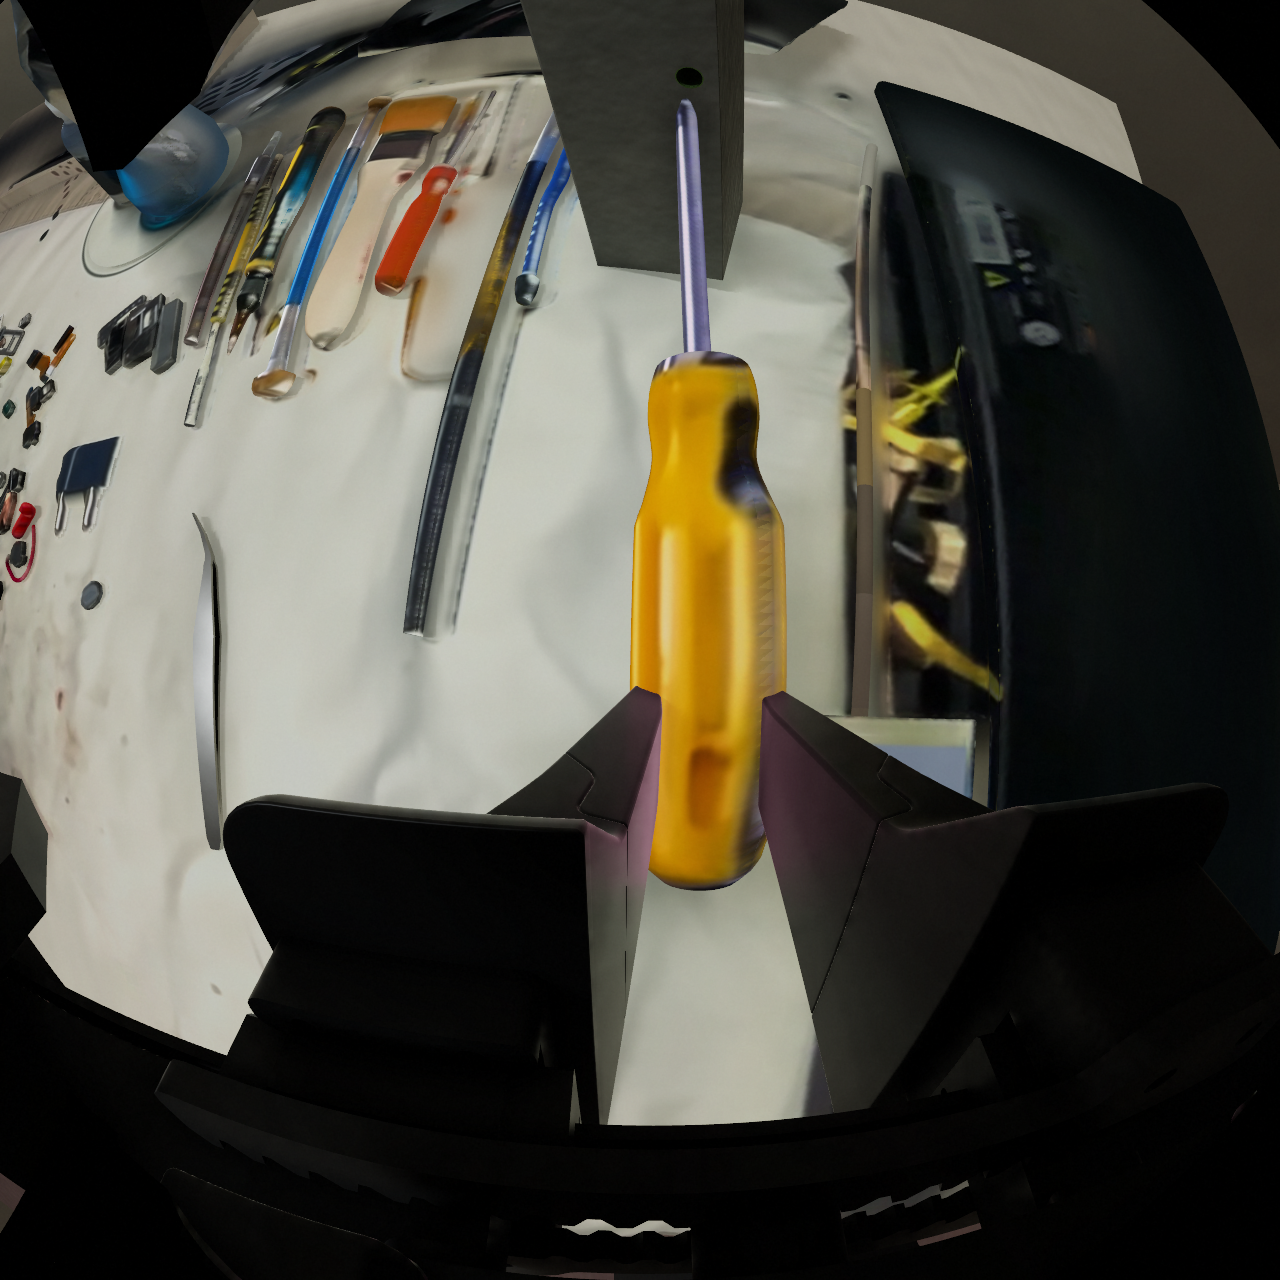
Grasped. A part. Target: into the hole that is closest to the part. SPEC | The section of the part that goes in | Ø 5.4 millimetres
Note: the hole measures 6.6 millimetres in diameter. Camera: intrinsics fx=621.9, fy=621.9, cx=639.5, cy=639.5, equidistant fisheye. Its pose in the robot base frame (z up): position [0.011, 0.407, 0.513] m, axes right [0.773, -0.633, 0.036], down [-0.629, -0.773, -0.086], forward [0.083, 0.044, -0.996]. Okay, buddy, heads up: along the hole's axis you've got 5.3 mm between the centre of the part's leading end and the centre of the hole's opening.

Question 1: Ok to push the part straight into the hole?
Not yet. Tilt the part's rear end 14 degrees to the left and 2 degrees nearer to the camera, pivoting on its leading end. Move the part 1.4 mm to the left and 4.4 mm nearer to the camera. Then slide it straight in.
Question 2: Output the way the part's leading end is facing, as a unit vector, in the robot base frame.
[0.63, 0.77, 0.08]
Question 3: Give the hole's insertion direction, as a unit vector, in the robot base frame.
[0.80, 0.60, 0.00]
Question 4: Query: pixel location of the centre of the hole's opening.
(689, 77)
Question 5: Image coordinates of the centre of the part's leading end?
(685, 101)
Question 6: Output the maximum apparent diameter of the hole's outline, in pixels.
27 px
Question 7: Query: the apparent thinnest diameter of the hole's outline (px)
19 px
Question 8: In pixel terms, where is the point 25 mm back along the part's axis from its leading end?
(688, 165)
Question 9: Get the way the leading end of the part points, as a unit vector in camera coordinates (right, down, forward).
[0.00, -1.00, 0.00]
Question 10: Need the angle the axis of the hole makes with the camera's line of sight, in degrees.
34 degrees
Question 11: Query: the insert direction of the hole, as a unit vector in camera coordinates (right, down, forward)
[0.24, -0.97, 0.09]
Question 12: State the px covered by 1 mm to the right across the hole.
4.0
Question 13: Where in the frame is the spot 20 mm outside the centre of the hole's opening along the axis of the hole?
(672, 117)
